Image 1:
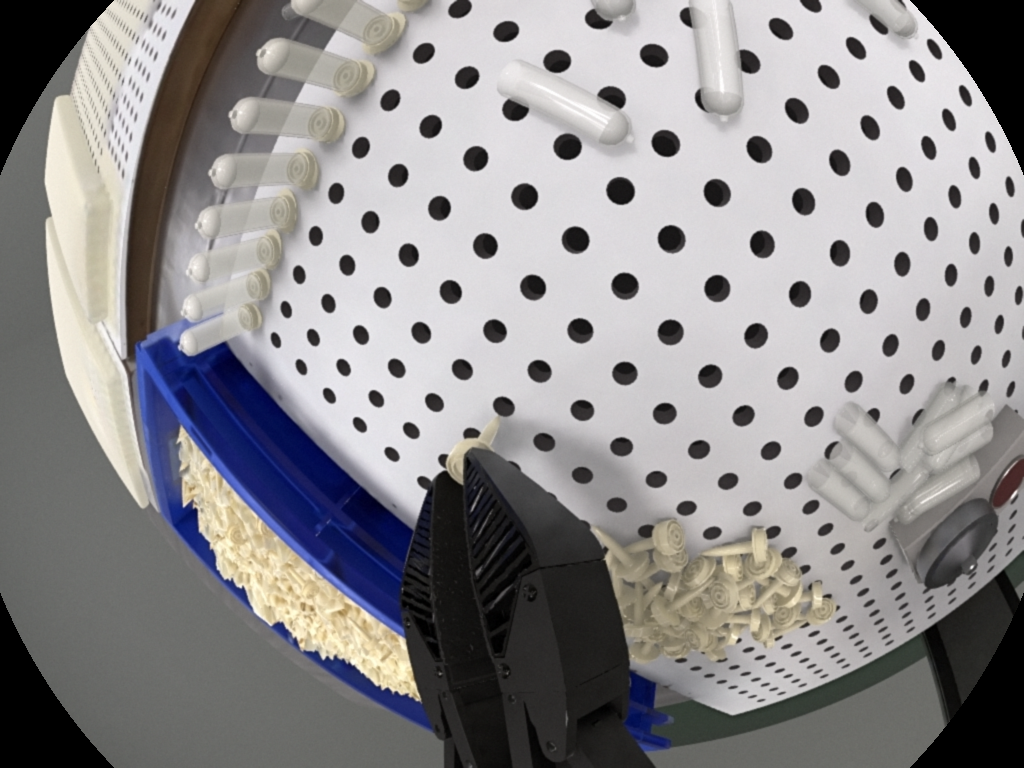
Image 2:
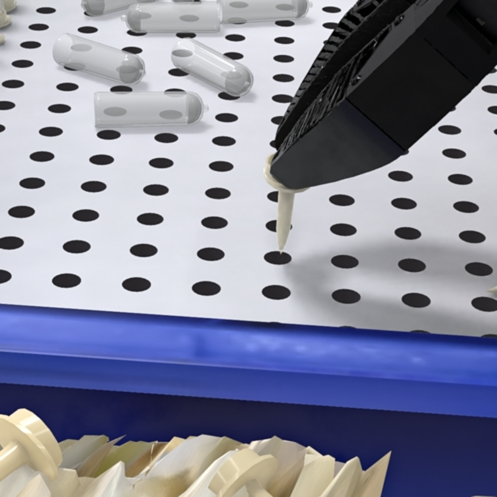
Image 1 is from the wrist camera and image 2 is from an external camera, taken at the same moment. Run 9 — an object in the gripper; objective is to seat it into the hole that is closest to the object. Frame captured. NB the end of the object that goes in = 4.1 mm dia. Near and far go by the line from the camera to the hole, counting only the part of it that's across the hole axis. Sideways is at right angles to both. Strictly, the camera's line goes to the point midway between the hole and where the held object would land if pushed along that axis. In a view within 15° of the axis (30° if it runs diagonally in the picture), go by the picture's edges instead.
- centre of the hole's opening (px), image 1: x=503, y=406
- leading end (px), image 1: x=500, y=414
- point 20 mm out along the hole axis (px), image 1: x=488, y=430
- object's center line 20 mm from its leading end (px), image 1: x=484, y=441
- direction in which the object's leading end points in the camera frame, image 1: [0.29, -0.47, 0.83]
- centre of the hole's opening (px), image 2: x=277, y=257
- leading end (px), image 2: x=280, y=254
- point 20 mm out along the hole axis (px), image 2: x=280, y=209
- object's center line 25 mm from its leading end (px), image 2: x=286, y=194
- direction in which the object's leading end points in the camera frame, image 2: [-0.07, 0.85, 0.53]
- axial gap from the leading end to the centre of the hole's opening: 2.8 mm
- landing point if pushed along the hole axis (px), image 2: x=280, y=261
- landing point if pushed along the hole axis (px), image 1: x=502, y=411
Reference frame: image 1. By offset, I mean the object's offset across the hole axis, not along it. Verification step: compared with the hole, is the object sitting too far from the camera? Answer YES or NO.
YES
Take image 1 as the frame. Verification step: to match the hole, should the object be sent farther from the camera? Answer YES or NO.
NO
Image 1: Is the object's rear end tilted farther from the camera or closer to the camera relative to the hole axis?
farther
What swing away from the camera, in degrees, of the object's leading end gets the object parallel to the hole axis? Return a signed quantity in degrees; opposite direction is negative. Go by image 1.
3
